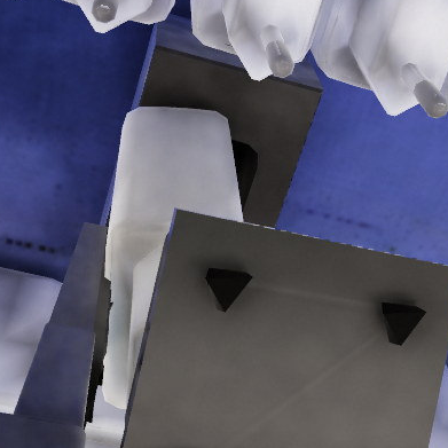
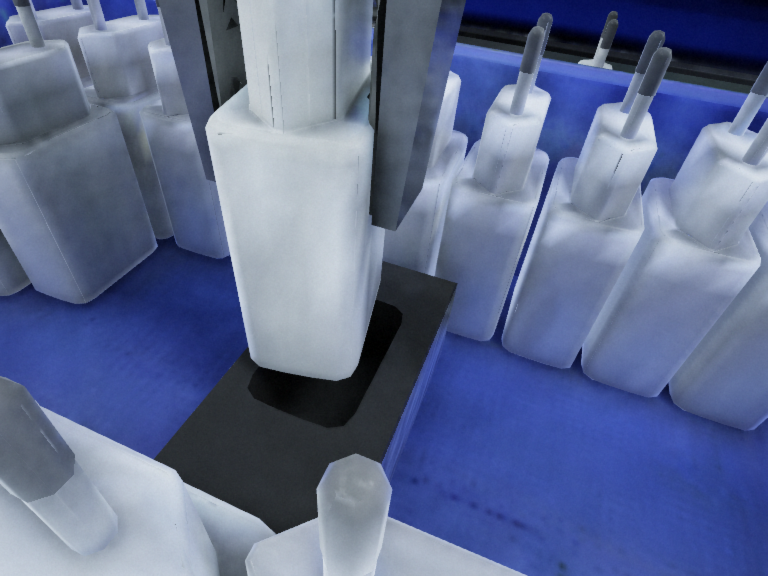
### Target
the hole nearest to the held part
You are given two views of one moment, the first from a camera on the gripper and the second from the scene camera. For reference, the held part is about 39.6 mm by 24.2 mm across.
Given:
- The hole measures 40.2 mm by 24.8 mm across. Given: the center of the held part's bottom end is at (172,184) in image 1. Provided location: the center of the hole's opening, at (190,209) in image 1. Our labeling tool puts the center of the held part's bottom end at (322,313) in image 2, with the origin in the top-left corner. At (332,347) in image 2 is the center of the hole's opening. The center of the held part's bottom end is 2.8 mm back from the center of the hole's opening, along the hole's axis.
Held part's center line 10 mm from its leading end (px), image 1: (172,205)
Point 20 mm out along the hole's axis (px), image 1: (191,251)
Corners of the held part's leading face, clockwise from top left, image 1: (123,102), (231,108), (218,260), (117,256)
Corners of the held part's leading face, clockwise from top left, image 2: (299,257), (383,271), (352,388), (244,367)
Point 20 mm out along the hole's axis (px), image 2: (332,284)
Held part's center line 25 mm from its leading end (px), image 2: (319,231)
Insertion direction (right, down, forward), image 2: [-0.07, 0.75, 0.66]
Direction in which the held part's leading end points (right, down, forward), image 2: [-0.07, 0.73, 0.68]
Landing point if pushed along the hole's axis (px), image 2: (322,321)
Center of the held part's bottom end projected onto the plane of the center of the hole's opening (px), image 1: (172,179)
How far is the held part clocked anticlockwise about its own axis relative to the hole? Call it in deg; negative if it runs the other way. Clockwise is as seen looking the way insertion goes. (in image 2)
12
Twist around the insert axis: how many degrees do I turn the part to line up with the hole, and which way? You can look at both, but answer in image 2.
12°, clockwise
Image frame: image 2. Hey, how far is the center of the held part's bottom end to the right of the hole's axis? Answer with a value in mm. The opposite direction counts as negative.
-2.3
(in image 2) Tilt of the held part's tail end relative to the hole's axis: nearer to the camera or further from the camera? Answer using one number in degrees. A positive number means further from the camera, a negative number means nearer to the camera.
-1
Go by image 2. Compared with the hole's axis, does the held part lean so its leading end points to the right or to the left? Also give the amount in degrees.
0°
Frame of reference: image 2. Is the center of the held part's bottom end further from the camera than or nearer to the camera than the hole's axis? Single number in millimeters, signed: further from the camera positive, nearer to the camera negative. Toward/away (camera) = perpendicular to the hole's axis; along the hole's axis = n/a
8.5
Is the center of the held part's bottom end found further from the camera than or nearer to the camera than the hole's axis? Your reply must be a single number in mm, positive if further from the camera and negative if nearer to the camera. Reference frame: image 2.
8.5
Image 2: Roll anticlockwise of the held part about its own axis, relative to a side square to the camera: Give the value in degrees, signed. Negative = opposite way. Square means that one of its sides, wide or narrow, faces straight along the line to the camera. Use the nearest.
-17
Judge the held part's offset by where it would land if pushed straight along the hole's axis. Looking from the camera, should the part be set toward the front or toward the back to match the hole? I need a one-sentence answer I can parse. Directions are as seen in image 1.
It should be set toward the back.
